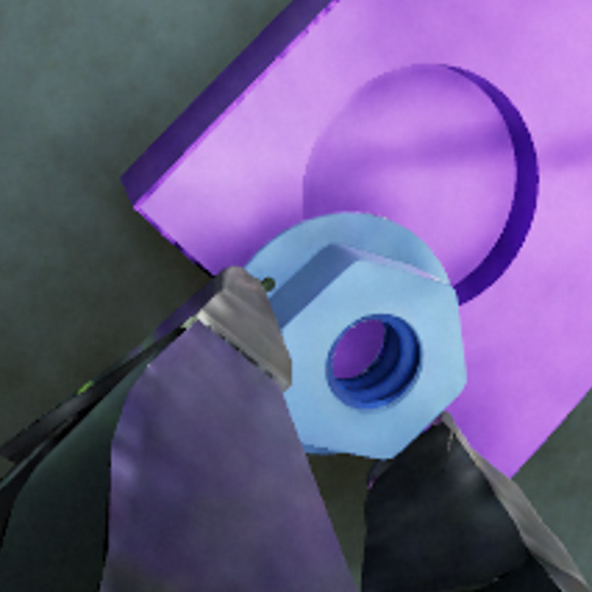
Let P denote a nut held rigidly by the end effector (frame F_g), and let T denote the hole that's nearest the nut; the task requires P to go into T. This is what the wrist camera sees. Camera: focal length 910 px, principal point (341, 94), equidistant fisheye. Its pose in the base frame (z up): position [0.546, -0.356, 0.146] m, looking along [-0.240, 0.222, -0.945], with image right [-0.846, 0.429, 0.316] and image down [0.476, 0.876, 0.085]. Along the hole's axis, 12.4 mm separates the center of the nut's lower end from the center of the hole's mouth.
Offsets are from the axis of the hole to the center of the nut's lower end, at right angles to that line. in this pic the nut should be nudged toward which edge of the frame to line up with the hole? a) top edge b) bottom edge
a
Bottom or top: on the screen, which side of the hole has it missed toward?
bottom
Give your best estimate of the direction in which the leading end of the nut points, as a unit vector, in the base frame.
[0.06, 0.01, -1.00]
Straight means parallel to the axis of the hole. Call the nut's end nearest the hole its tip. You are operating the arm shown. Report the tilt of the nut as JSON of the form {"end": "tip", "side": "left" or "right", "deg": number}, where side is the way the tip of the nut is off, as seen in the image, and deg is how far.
{"end": "tip", "side": "left", "deg": 3}
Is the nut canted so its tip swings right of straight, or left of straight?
Left
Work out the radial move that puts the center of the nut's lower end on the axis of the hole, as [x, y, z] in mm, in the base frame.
[-23.2, -6.0, 0.0]
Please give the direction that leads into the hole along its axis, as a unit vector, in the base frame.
[0.00, 0.00, -1.00]
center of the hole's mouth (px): (427, 193)
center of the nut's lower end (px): (338, 335)
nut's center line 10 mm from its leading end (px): (367, 358)
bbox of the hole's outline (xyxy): [302, 63, 538, 317]
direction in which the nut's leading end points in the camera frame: [-0.36, -0.05, 0.93]
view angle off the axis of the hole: 26°
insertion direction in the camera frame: [-0.32, -0.08, 0.95]
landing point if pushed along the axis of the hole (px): (312, 307)
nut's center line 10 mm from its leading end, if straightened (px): (364, 361)
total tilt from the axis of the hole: 4°
